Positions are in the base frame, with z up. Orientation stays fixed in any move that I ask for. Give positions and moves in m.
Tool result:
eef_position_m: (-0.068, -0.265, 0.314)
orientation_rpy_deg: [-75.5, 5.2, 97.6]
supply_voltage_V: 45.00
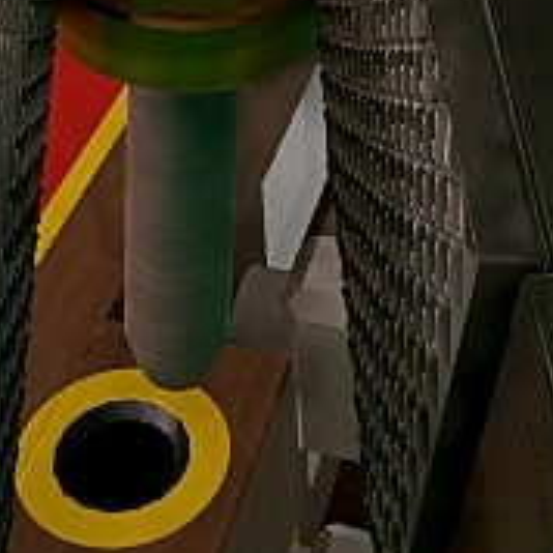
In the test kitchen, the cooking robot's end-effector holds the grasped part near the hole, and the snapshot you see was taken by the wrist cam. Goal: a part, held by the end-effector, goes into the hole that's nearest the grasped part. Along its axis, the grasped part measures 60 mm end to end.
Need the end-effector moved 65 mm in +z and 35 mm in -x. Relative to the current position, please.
(-0.035, 0.000, 0.065)
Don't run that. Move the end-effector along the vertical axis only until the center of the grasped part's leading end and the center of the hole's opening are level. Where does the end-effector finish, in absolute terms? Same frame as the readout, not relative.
(-0.068, -0.265, 0.307)
